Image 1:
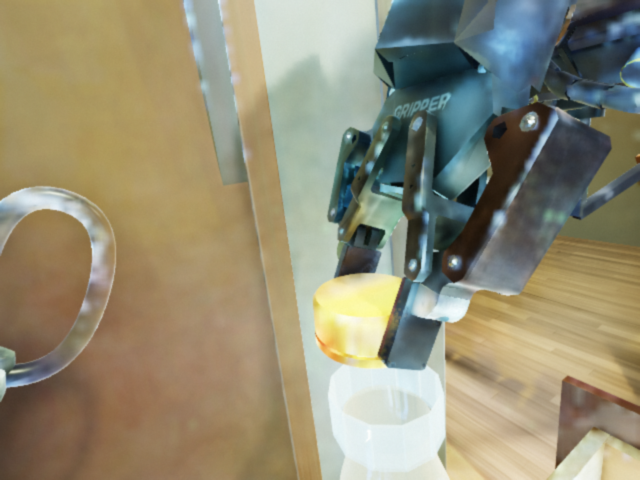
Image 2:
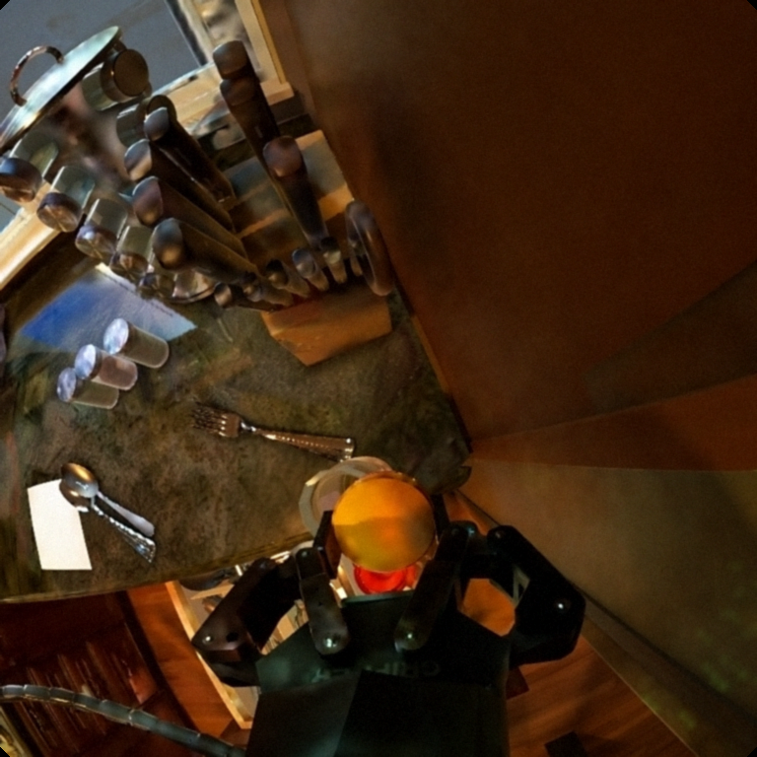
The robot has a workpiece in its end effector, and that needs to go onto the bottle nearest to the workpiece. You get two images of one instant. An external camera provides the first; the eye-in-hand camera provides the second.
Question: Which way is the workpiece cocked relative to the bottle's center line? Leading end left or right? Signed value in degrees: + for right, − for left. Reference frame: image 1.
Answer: -1.9
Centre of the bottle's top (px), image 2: (338, 508)
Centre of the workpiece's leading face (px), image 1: (368, 336)
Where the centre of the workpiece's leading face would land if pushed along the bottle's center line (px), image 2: (386, 514)
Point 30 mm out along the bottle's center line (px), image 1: (379, 321)
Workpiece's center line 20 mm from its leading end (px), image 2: (383, 524)
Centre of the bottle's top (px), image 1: (383, 384)
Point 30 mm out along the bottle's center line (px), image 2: (326, 516)
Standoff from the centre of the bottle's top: 6 mm
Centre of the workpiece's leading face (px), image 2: (385, 516)
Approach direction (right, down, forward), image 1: [0.11, 0.96, 0.27]
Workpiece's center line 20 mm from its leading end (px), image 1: (366, 299)
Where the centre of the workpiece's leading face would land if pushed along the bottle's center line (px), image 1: (369, 347)

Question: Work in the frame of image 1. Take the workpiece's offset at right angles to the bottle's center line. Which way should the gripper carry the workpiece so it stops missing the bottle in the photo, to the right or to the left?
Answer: It should carry it to the right.

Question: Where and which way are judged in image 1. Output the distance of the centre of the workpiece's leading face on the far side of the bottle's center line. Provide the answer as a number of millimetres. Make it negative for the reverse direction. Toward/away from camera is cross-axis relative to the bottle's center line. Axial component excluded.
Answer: 28

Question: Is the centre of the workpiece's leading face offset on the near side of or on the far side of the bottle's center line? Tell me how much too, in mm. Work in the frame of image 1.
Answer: Far side, 28 mm
